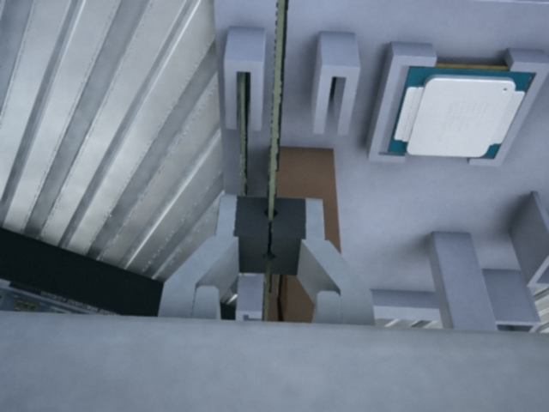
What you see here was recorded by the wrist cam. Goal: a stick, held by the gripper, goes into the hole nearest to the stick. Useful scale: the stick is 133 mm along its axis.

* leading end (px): (266, 296)
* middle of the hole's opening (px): (282, 291)
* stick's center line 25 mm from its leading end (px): (268, 256)
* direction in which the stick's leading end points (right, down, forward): [-0.04, 0.68, 0.73]
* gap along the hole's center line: 0.23 cm
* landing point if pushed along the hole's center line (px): (266, 299)
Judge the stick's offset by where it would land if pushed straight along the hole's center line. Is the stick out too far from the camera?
No
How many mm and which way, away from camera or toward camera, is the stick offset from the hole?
3.9 mm toward the camera.
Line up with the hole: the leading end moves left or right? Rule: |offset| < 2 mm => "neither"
right
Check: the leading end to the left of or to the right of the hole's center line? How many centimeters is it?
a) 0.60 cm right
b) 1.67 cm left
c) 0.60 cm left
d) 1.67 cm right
c
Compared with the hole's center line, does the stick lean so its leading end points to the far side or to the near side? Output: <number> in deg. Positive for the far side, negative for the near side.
-1.7
